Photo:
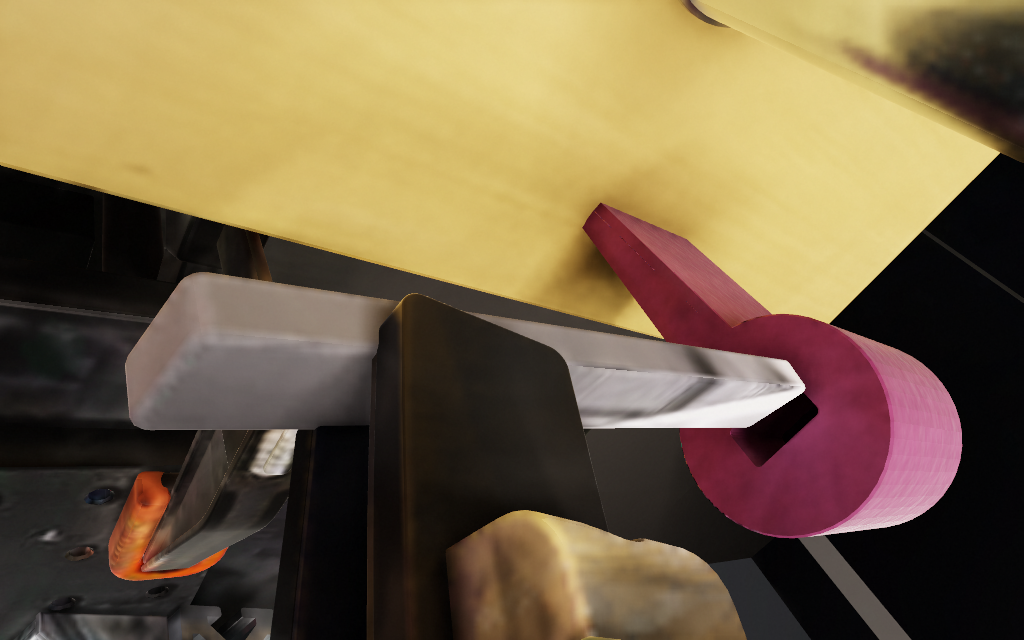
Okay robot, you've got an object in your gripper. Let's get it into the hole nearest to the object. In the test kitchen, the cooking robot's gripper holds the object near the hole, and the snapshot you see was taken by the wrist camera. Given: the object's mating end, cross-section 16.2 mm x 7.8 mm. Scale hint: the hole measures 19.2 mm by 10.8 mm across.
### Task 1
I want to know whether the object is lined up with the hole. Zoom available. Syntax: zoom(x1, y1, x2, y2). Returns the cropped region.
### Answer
zoom(570, 250, 840, 520)
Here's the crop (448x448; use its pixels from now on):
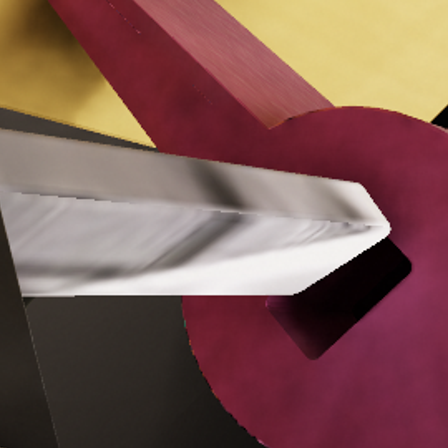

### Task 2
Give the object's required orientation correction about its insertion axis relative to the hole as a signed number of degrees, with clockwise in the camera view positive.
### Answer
-10°

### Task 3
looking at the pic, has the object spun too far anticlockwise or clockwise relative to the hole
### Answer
clockwise

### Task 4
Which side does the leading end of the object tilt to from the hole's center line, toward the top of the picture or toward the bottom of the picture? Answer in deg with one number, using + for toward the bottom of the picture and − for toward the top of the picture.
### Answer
-3

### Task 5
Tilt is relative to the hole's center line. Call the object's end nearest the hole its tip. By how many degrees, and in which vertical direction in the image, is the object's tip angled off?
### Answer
3° up

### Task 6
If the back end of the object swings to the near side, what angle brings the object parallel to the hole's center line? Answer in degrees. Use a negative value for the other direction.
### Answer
-3

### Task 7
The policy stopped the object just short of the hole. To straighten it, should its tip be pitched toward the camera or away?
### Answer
Its tip should be pitched toward the camera.

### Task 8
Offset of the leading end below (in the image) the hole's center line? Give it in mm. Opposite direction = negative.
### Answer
-6

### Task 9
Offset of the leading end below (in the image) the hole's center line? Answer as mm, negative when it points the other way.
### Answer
-6

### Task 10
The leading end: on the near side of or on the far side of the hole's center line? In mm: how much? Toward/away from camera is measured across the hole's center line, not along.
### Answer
0 mm
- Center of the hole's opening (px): [335, 285]
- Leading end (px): [331, 238]
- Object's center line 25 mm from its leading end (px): [237, 231]
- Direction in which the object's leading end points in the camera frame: [0.71, 0.11, 0.69]
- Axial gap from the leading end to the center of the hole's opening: 3 mm
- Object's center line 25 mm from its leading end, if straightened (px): [229, 220]
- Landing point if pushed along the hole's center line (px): [341, 240]
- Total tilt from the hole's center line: 4 deg
